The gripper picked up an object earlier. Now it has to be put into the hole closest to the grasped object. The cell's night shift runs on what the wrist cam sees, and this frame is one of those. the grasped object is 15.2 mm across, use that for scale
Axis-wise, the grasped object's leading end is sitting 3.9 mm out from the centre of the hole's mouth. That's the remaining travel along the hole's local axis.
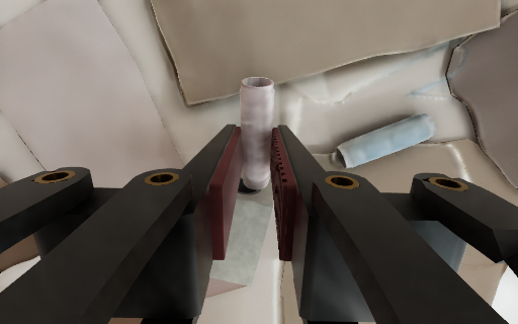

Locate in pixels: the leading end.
x=256, y=181
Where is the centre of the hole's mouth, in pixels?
x=242, y=185
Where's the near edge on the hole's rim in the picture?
x=240, y=192
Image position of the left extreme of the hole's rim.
x=227, y=182
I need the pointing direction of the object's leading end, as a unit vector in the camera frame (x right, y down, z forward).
[-0.02, 0.81, 0.58]
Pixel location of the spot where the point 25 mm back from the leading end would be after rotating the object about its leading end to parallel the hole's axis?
x=266, y=138
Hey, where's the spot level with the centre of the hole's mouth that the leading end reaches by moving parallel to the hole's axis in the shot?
x=254, y=187
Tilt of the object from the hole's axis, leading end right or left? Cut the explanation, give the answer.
Right
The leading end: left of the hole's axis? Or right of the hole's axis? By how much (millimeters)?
6.6 mm right
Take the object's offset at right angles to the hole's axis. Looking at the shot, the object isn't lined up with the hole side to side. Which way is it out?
Right
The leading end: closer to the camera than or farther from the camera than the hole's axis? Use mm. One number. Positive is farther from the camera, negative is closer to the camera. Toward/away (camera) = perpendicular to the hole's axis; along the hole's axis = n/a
+0.4
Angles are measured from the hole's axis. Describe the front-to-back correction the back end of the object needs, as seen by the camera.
Leaning away from the camera
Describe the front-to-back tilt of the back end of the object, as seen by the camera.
Leaning toward the camera
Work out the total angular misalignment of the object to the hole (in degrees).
19.2
